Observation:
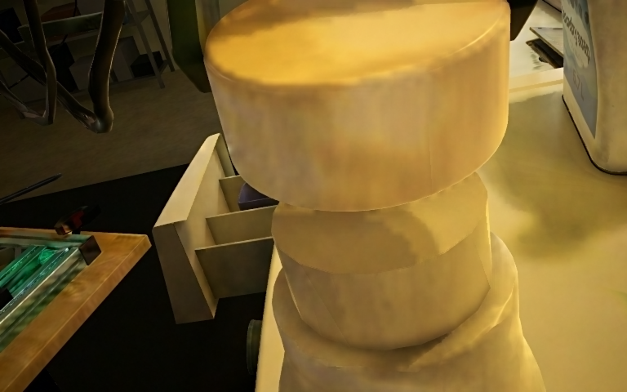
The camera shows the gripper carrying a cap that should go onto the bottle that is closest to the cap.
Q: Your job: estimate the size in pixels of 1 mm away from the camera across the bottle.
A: 2.1

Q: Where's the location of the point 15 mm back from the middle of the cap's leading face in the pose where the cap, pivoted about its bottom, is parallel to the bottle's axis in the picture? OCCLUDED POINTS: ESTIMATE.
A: (352, 63)

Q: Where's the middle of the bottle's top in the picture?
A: (375, 201)

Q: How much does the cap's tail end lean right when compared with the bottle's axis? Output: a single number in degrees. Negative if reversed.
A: 2

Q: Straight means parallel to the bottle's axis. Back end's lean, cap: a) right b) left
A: a

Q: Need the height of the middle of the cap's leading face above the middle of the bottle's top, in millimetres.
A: 24

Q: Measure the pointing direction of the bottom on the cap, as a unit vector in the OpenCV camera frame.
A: [0.17, 0.77, 0.62]

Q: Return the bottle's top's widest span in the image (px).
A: 219

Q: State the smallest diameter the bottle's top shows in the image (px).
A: 120

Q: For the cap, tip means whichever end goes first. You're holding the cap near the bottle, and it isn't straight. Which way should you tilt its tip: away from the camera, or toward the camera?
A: toward

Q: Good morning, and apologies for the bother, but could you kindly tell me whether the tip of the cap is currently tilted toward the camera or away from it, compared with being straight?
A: Away

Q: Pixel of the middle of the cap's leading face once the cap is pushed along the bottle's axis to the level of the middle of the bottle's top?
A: (379, 211)

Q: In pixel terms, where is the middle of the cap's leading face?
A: (364, 126)

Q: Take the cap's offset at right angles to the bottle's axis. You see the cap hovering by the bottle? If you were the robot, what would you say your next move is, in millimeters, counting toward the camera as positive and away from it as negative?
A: -5 mm

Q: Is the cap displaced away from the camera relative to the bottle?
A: No
